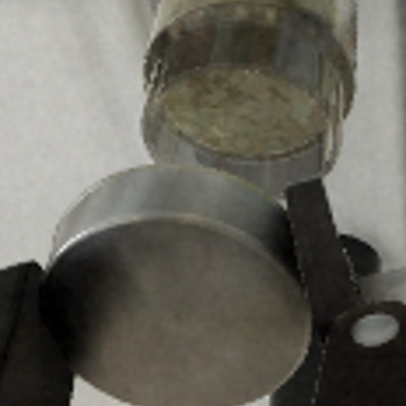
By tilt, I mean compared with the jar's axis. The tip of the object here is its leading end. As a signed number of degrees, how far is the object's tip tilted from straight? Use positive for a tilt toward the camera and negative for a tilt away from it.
-14°
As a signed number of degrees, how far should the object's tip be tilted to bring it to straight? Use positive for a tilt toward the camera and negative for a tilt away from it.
+14°
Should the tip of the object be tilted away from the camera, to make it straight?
No
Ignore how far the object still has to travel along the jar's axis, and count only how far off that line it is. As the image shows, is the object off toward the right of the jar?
No
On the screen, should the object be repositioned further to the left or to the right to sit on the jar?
It should be repositioned further to the right.
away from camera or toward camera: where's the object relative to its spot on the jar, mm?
away from camera, 2.9 mm
